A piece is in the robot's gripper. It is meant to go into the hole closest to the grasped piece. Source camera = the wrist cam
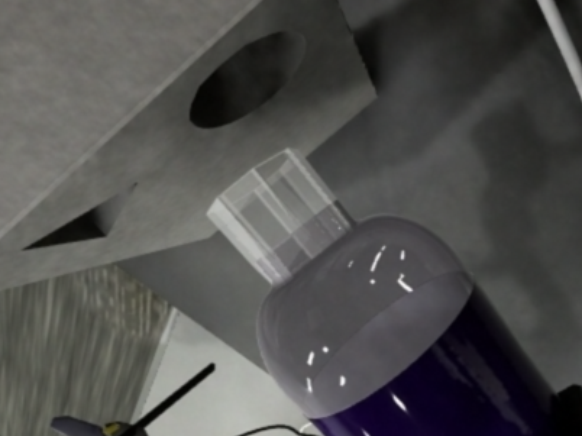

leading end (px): (253, 180)
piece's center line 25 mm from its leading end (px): (337, 280)
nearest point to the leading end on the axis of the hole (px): (298, 144)
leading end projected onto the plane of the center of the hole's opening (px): (202, 120)
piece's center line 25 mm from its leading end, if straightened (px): (337, 280)
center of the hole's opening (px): (249, 83)
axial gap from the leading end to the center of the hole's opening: 13.5 mm
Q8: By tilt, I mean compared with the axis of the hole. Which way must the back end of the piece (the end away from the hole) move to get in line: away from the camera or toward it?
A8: Toward it
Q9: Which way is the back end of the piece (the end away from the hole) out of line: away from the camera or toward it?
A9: Away from the camera
